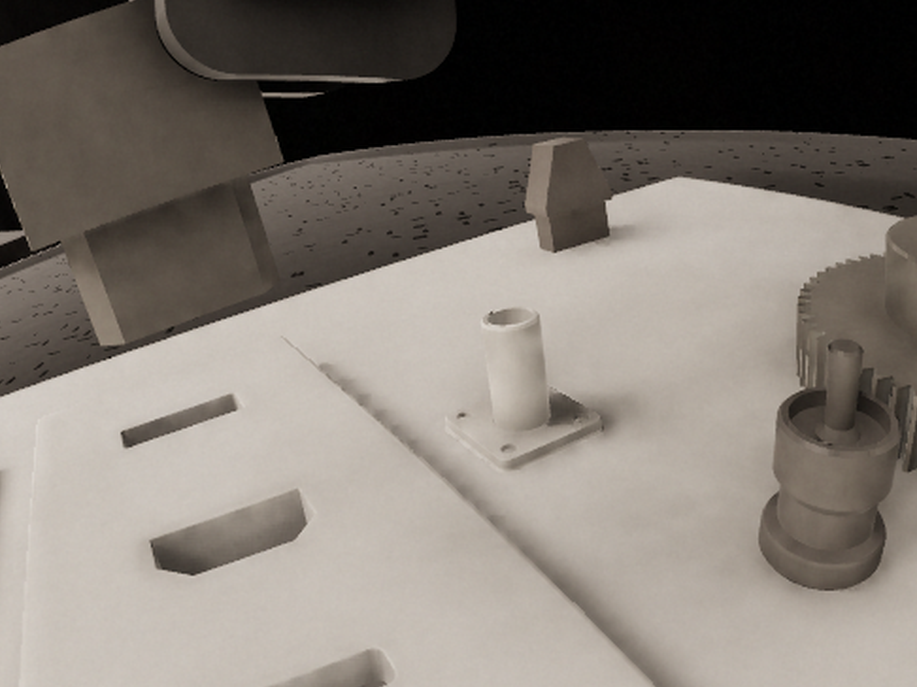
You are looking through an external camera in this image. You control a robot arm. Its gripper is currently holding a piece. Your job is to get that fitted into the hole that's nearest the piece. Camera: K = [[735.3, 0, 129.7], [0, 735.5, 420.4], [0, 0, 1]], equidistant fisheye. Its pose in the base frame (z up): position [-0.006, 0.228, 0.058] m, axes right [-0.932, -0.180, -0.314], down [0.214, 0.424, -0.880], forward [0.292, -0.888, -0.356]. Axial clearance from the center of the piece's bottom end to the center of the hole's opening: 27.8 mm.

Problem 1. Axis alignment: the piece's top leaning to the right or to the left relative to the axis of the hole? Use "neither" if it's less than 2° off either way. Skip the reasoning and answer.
neither
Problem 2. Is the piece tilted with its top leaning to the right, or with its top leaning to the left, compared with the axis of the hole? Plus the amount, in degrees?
1° left
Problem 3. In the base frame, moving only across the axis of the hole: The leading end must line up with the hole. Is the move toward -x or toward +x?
+x
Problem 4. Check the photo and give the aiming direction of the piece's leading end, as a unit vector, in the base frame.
[-0.02, -0.01, -1.00]
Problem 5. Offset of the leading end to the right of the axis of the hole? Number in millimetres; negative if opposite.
+2
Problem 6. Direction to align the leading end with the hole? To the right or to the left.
left
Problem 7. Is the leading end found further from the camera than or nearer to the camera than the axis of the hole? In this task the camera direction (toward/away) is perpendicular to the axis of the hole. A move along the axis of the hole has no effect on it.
nearer
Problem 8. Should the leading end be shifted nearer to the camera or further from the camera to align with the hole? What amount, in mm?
7 mm further
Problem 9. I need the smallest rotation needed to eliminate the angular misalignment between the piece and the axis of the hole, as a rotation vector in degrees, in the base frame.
[1, -1, 0]
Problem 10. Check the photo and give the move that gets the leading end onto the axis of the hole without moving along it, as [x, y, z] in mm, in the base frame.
[3.7, -6.4, 0.0]
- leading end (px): [187, 307]
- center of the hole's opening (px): [233, 534]
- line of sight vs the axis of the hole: 58°
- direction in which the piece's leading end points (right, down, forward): [0.34, 0.87, 0.36]
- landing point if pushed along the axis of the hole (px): [264, 562]
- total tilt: 1°
